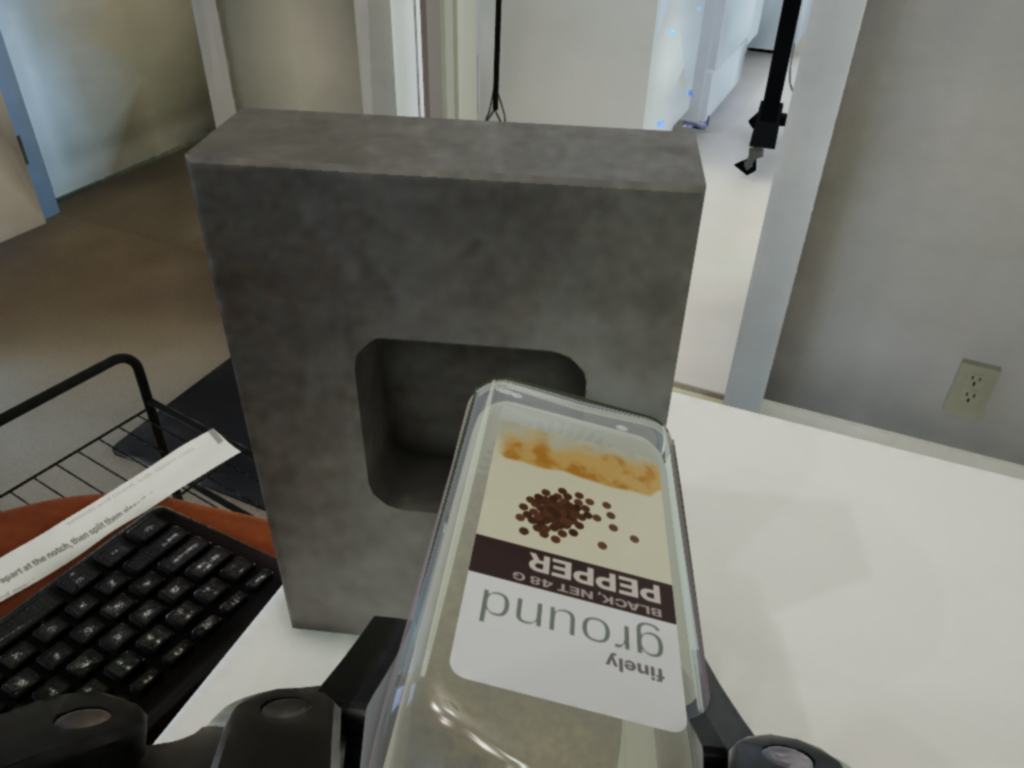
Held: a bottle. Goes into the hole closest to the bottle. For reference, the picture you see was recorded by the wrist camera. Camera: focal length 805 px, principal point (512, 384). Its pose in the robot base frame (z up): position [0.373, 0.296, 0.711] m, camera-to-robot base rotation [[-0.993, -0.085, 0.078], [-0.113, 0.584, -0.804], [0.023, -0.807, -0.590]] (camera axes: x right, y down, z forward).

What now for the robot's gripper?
Swing the bottle's back end 7.4° further from the camera, pivoting on its leading end. Turn it 12.6° anticlockwise, as seen from its back end. Move the bottle 19 mm to the left and 4 mm nearer to the camera. Then push it straight in.
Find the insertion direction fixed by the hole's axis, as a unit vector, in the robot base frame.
[0.00, -1.00, 0.00]
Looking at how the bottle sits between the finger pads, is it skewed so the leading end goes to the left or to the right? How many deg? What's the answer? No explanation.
right, 1.2°
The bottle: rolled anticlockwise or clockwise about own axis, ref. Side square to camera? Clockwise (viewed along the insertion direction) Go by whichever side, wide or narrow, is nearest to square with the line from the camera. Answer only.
clockwise
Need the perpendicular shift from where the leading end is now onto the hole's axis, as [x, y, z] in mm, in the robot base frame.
[18.1, 0.0, 6.2]
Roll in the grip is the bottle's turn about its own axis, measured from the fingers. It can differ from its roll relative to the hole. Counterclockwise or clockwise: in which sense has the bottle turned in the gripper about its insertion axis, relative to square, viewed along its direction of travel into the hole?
Clockwise
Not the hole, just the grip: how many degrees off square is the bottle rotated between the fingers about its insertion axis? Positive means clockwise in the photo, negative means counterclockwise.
12.3°
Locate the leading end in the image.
(552, 475)
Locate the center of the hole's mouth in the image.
(470, 437)
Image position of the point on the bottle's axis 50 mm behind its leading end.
(536, 656)
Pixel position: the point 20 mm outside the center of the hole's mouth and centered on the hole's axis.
(454, 503)
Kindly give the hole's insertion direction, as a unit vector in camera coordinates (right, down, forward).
[0.11, -0.58, 0.80]
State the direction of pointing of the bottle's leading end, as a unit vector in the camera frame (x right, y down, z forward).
[0.10, -0.48, 0.87]
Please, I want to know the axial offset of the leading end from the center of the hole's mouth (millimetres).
3 mm
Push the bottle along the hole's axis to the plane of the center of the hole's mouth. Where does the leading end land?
(553, 467)
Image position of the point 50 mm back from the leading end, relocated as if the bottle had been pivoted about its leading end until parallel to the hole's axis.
(530, 681)
